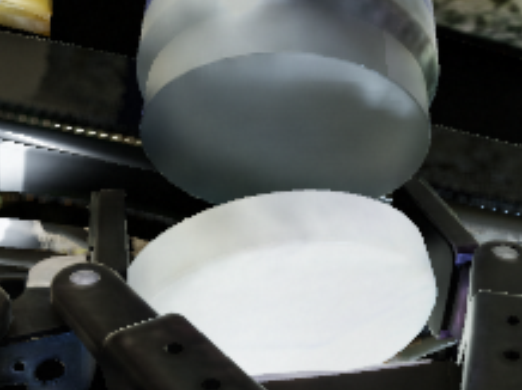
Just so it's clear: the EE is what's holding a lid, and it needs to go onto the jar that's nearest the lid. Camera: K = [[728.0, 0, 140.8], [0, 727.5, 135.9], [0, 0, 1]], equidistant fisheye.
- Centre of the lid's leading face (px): (275, 290)
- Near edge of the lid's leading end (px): (274, 191)
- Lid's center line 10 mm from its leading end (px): (282, 330)
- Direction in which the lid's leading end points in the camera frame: [-0.04, -0.71, 0.70]
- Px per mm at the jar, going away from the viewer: 2.7
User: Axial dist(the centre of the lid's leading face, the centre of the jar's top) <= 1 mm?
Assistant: No
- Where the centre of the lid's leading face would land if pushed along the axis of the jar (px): (280, 205)
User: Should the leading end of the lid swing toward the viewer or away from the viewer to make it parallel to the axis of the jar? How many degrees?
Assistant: Toward, 10°
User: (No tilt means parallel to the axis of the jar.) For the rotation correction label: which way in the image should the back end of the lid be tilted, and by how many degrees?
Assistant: Left, 12°
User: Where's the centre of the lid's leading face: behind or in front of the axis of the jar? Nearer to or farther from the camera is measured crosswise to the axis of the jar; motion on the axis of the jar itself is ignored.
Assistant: Behind
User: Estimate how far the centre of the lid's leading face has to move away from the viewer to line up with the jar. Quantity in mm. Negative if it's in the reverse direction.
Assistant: -23.1
